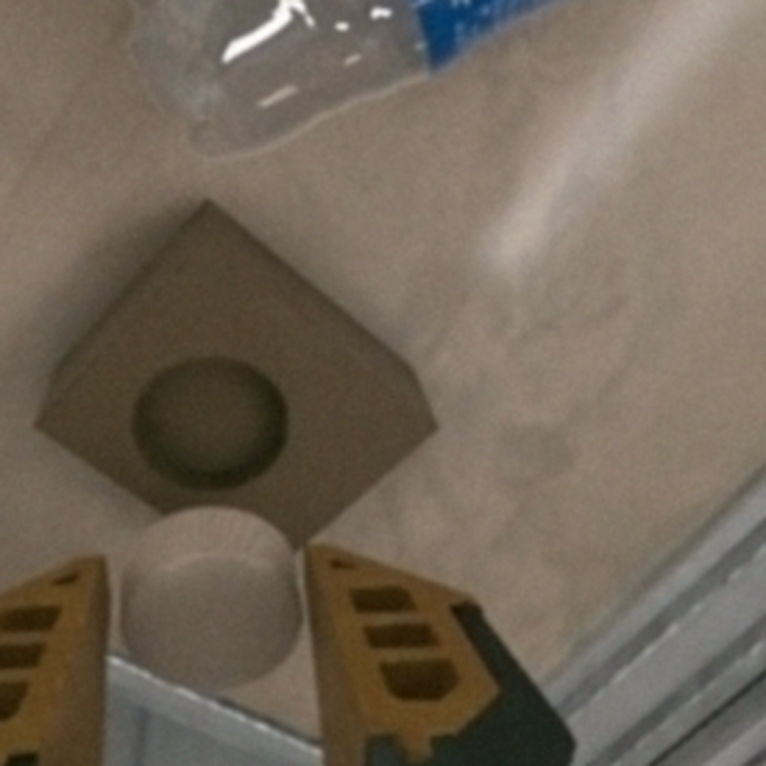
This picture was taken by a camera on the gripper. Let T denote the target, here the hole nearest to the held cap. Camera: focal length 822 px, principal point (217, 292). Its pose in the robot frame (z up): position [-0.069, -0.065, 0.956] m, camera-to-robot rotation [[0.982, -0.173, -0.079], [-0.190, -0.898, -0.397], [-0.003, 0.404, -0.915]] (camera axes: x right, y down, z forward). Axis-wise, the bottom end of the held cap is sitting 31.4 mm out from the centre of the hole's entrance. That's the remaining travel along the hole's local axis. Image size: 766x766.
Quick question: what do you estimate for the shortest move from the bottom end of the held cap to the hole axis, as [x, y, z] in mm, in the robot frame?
[3.1, 15.7, 0.0]
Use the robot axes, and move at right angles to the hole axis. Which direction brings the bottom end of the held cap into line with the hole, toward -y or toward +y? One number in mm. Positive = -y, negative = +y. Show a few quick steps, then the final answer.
Move to the right ≈ -0.3 mm, along [0.98, -0.21, 0.00]
Move further from the camera ≈ -16.0 mm, along [-0.21, -0.98, 0.00]
y: -0.3 × -0.21 + -16.0 × -0.98 = 15.7 mm
=> -15.7
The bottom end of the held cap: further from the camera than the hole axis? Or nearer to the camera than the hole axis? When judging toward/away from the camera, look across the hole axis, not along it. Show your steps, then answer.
Leading end at (209, 577), hole at (210, 426)
Gap along the axis ≈ 31.4 mm
Pushed straight in, it lands at (210, 483)
Its miss has a component of 56.5 px further from the camera
Scale that way ≈ 3.53 px/mm
Offset = 56.5 / 3.53 = 16.0 mm
=> Further
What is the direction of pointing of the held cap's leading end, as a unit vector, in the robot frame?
[-0.06, 0.02, -1.00]
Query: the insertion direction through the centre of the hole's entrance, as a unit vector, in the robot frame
[0.00, 0.00, -1.00]
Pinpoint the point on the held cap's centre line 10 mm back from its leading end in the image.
(211, 614)
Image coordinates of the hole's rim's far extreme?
(209, 491)
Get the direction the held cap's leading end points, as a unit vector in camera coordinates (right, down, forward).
[-0.06, -0.41, 0.91]
